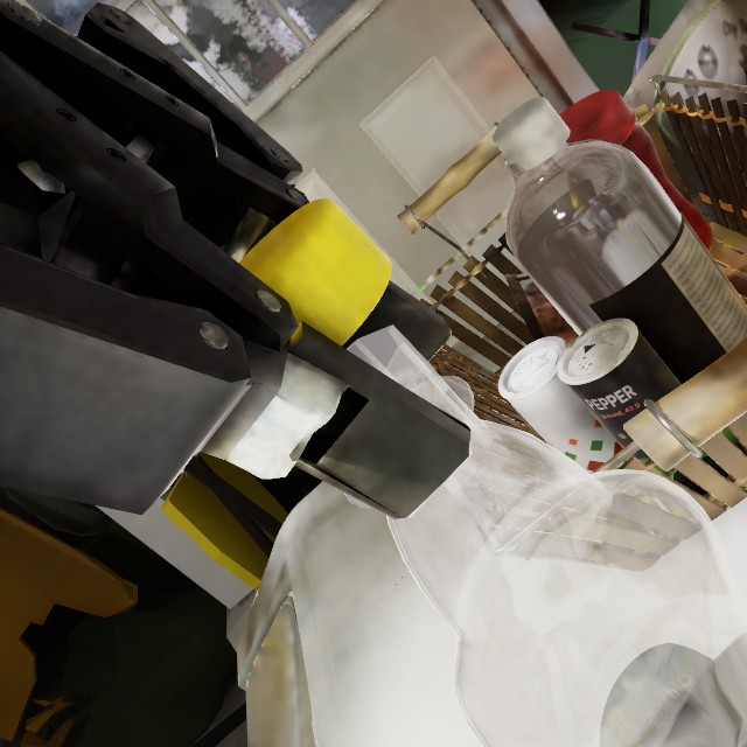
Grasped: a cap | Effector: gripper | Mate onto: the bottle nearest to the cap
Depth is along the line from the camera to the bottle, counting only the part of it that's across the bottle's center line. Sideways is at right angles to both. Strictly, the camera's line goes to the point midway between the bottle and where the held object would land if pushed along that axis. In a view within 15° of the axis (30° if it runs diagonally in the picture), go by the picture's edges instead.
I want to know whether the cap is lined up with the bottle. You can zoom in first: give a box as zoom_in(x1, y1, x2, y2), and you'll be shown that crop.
zoom_in(200, 230, 490, 520)
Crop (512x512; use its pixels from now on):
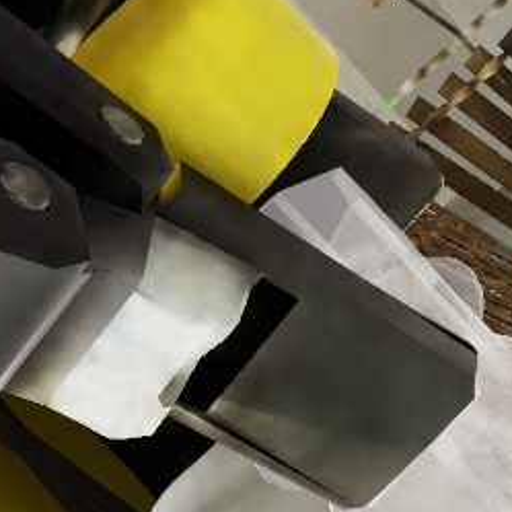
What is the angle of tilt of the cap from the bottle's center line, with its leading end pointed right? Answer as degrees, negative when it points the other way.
1
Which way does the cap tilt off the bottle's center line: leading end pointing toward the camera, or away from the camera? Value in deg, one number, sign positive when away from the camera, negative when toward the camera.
0
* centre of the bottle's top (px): (257, 264)
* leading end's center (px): (217, 164)
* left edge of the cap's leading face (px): (104, 280)
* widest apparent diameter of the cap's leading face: 324 px
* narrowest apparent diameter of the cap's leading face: 94 px
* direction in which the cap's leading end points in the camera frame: [0.66, 0.65, 0.37]
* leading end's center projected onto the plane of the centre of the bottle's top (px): (286, 234)
